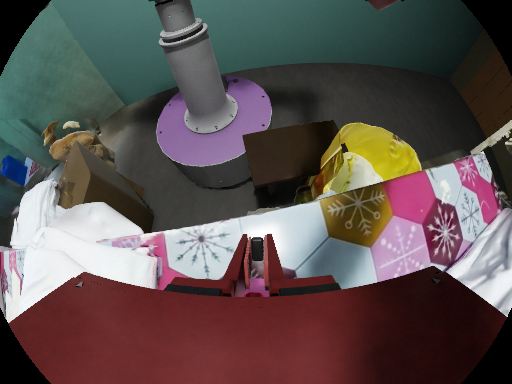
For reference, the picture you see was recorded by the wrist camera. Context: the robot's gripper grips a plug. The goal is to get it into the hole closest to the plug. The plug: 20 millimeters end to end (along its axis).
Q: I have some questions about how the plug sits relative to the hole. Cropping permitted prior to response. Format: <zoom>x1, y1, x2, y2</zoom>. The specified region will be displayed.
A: <zoom>200, 220, 300, 320</zoom>
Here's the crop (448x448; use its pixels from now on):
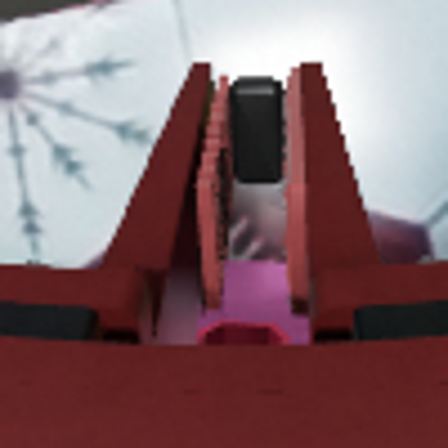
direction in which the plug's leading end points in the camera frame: [0.04, 0.99, 0.11]
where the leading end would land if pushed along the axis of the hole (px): [266, 329]
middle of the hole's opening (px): [241, 340]
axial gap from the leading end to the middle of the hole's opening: 32.5 mm
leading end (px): [260, 181]
